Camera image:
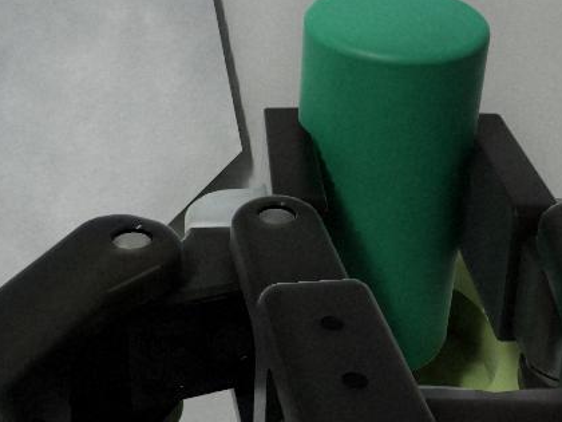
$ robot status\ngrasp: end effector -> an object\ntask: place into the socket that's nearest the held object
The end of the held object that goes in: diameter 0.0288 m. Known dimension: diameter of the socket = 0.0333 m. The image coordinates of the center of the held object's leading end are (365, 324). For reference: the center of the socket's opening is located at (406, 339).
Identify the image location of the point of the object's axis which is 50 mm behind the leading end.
(390, 82)

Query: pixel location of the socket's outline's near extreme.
(398, 414)

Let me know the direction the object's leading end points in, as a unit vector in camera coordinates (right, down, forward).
[-0.01, 0.88, 0.47]

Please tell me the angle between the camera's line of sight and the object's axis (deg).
49.6°

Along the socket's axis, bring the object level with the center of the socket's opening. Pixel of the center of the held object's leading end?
(365, 331)

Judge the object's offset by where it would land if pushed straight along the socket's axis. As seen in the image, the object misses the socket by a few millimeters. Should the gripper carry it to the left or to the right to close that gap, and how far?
To the right, 7.6 mm

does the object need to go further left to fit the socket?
no

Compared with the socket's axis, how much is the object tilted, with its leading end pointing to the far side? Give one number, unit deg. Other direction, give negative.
-8.2

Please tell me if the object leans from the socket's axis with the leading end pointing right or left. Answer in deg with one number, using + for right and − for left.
+0.7

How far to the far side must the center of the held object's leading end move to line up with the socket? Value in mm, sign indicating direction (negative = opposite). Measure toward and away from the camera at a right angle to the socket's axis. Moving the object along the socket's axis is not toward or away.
-0.2
